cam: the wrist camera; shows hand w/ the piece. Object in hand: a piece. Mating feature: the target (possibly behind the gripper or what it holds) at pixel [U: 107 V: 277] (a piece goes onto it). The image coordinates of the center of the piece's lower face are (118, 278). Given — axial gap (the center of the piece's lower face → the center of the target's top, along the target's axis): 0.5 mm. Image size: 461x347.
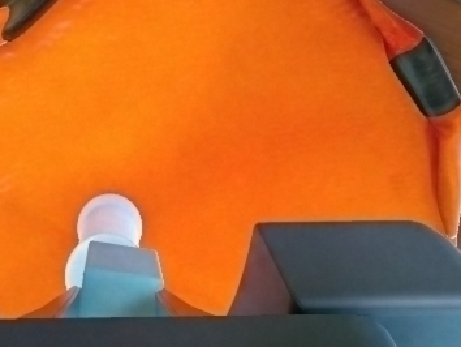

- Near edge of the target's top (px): (107, 233)
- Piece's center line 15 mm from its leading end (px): (118, 300)
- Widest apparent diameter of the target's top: 88 px
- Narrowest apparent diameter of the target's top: 84 px
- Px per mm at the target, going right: 2.9
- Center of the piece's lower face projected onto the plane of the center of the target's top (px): (118, 277)
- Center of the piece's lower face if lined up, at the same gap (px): (107, 278)
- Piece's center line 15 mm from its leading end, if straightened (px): (118, 301)

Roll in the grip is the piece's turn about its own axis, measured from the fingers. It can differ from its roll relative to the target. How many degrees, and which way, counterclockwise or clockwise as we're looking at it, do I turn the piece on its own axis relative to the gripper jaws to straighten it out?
9 degrees counterclockwise

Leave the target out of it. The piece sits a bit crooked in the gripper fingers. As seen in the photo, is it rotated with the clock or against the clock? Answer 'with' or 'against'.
with

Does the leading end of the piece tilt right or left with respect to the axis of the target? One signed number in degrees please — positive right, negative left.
0

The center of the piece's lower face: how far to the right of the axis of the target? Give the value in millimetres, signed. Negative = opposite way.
3.9

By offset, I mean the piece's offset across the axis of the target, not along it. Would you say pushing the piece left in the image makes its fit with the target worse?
No

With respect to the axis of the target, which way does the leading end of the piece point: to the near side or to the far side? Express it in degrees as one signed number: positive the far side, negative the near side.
1
